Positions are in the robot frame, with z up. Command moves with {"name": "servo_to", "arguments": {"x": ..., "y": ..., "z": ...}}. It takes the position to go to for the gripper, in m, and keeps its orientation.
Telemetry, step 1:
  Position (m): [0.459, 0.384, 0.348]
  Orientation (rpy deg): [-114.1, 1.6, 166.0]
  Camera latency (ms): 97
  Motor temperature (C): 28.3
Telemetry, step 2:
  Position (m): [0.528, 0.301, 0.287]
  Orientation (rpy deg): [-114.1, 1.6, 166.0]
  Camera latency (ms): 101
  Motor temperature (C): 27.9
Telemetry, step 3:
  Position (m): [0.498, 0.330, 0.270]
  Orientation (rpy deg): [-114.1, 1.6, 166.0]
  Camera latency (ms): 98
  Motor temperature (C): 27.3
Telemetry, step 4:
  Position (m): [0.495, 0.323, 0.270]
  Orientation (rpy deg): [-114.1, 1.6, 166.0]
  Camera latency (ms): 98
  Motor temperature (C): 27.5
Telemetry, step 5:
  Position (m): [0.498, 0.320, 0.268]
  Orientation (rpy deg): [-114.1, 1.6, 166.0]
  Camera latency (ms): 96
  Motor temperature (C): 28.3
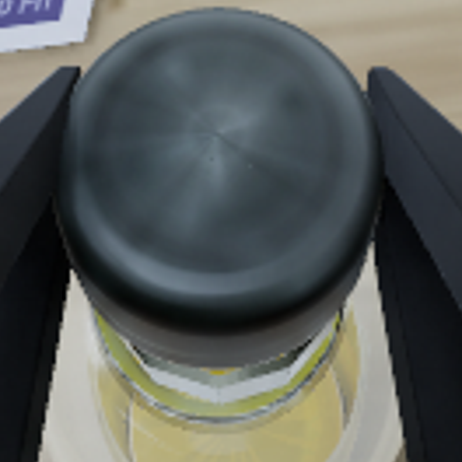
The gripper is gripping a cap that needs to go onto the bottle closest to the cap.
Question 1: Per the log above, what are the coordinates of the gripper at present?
[0.498, 0.320, 0.268]
